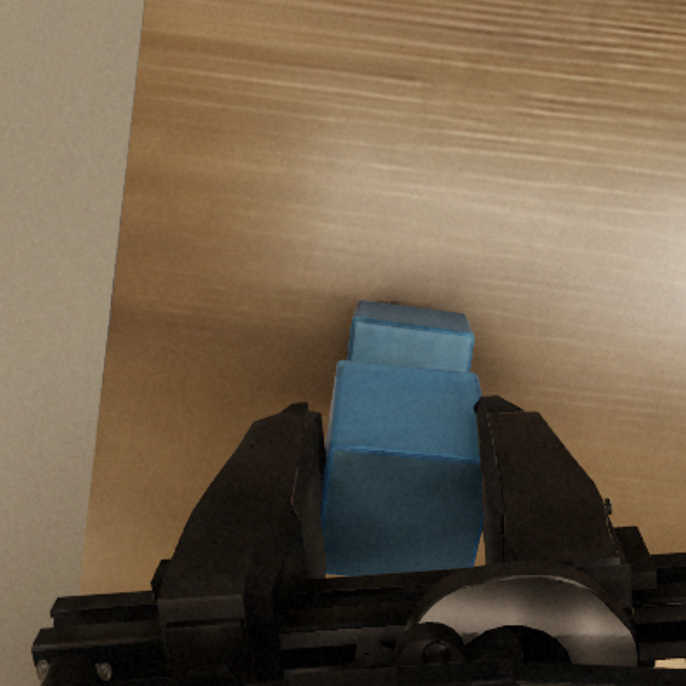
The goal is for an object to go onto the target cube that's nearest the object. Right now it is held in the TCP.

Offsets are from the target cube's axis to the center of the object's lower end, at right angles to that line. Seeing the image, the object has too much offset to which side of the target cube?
The left

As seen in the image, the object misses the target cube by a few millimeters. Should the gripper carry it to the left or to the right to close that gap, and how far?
To the right, 1.6 mm

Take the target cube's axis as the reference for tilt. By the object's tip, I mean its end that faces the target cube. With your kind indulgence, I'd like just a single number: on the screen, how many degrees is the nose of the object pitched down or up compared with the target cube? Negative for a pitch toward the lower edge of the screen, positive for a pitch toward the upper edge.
+19.2°
